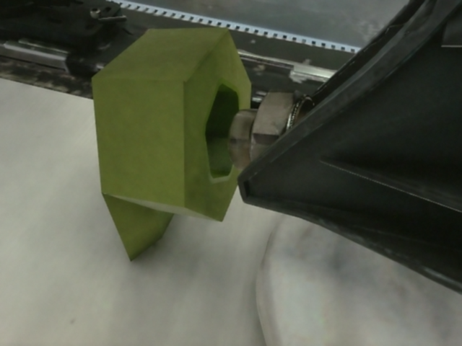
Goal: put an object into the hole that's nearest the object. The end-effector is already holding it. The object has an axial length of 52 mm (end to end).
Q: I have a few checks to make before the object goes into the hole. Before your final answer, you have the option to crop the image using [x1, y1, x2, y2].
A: [130, 40, 310, 220]
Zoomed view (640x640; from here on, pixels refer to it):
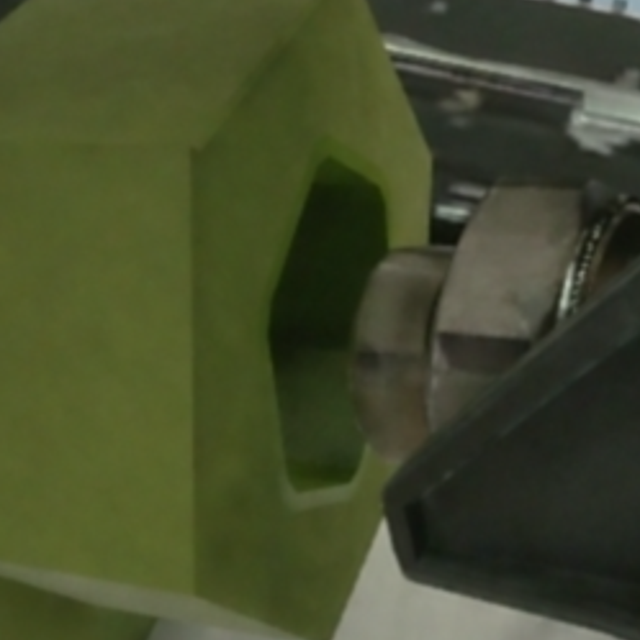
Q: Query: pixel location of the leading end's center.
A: (394, 350)
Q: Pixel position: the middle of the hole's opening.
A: (340, 331)
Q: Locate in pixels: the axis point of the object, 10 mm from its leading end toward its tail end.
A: (469, 358)
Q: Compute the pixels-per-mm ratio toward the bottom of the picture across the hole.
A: 7.7
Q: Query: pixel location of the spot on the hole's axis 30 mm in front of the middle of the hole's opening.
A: (571, 352)
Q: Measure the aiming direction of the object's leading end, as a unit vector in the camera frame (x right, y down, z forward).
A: [-0.88, -0.14, 0.46]
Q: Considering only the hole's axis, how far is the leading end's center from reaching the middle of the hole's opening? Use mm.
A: 8.9 mm
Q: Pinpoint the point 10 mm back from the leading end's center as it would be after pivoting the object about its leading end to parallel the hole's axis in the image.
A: (473, 358)
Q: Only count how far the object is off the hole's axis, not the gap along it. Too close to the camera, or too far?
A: Too close.
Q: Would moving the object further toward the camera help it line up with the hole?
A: No
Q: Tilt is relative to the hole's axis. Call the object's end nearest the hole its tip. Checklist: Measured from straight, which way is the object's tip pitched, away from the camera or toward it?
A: The tip is pitched 9° away from the camera.
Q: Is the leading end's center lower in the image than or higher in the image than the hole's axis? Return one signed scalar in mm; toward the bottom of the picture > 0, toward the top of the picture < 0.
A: 1.7
